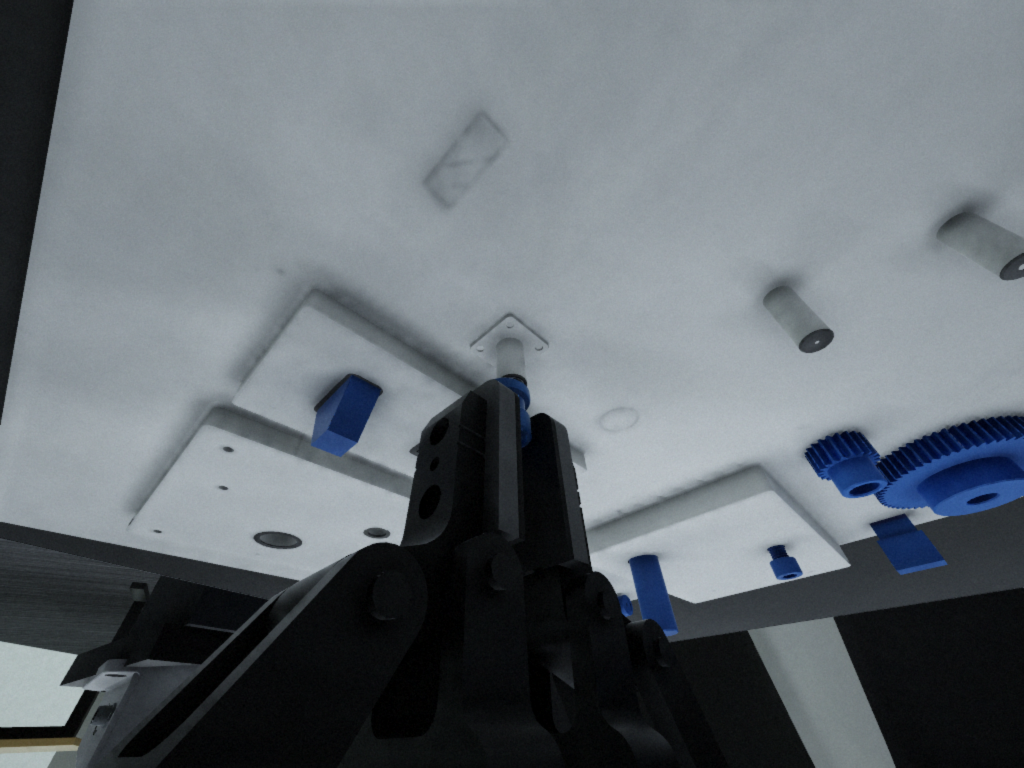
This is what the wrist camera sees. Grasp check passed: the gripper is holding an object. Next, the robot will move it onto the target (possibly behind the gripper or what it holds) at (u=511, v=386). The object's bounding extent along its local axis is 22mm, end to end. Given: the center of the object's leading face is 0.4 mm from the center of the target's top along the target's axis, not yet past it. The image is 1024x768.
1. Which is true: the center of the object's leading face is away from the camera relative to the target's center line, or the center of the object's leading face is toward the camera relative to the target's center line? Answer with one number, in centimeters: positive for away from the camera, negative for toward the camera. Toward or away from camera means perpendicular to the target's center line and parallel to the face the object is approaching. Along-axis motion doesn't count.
0.27
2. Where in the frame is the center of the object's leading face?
(503, 394)
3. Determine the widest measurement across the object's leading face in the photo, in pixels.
52
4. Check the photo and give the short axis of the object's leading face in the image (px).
34
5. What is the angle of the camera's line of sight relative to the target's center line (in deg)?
47
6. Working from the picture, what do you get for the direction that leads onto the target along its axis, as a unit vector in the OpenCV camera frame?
[-0.04, -0.73, 0.68]
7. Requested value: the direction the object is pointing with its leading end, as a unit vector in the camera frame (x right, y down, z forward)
[-0.03, -0.73, 0.68]
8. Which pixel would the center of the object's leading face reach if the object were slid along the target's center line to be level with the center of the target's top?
(503, 393)
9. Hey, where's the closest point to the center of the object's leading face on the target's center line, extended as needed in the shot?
(511, 387)
